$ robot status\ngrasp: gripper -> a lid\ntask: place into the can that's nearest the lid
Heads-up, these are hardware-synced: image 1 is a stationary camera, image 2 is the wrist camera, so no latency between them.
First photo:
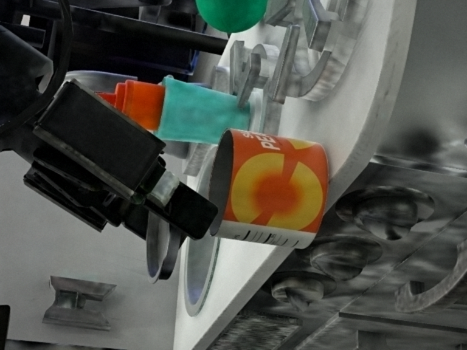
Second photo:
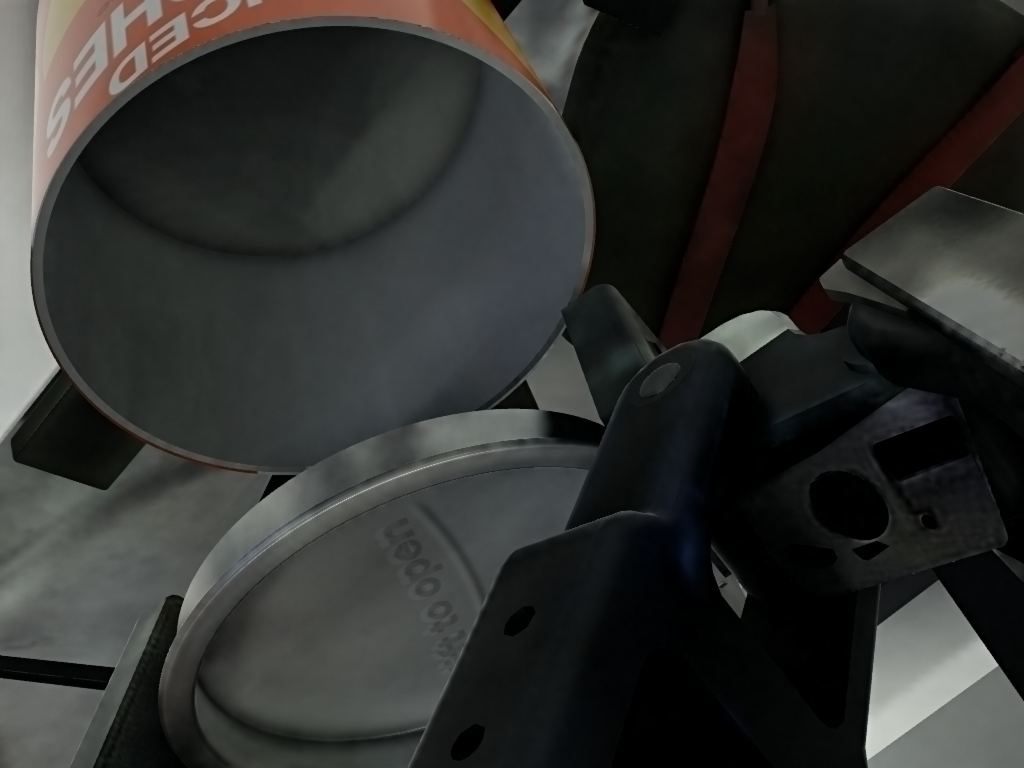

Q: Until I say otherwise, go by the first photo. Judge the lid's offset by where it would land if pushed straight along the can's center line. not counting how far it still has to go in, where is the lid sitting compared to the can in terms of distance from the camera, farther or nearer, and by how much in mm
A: farther, 6.0 mm

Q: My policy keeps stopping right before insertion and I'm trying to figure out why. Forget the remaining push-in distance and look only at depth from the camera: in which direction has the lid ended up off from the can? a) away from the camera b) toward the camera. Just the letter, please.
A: a

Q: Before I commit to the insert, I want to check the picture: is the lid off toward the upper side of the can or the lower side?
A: It's off toward the lower side in the picture.

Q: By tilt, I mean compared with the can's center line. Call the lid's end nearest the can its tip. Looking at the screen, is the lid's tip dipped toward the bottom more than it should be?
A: No

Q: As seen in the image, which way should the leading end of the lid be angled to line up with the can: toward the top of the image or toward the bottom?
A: bottom

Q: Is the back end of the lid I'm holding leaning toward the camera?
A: Yes.

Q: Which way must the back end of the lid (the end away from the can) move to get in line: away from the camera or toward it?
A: Away from the camera

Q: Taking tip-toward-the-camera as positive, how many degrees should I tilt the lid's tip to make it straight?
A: 4 degrees
